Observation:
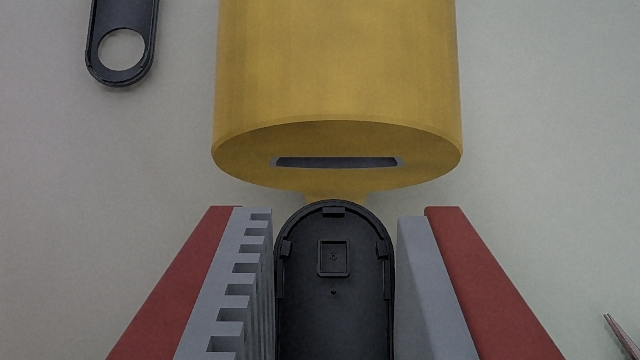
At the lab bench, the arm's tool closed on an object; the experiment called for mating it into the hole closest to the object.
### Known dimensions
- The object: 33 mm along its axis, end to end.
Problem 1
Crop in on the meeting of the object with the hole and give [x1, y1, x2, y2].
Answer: [170, 60, 470, 360]
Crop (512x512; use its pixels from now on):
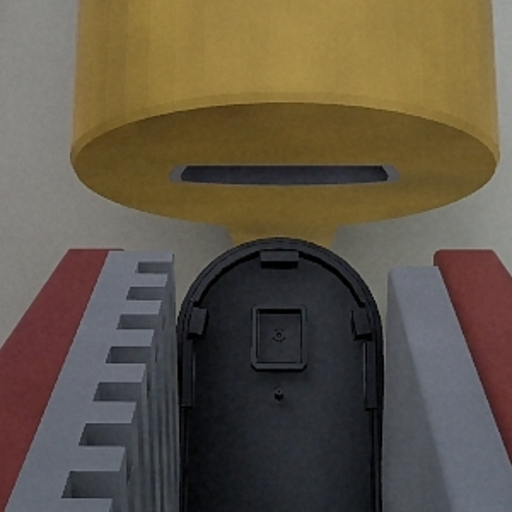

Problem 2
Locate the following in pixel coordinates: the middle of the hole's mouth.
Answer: (284,175)

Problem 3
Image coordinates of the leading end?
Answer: (279,237)

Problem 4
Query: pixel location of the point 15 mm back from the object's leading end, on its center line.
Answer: (278,454)

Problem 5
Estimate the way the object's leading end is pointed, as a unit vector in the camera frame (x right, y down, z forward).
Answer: [0.01, -0.96, 0.29]

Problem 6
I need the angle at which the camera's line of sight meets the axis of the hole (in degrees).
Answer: 73°

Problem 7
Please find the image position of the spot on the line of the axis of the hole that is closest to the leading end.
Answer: (284,251)

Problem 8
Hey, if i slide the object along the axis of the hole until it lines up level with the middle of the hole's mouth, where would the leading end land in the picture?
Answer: (279,157)

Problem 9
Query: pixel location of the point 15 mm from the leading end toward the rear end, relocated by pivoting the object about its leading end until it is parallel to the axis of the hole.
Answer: (279,455)

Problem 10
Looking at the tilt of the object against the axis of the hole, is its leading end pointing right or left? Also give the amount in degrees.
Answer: 0°

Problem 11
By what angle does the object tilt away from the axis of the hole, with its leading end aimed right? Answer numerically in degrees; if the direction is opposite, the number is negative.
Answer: 0

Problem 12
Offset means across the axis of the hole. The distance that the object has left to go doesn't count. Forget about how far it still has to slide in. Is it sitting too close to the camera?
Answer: Yes

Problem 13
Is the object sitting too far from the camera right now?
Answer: No

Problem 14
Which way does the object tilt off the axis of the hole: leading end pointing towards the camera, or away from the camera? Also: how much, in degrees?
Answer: Away, 1°
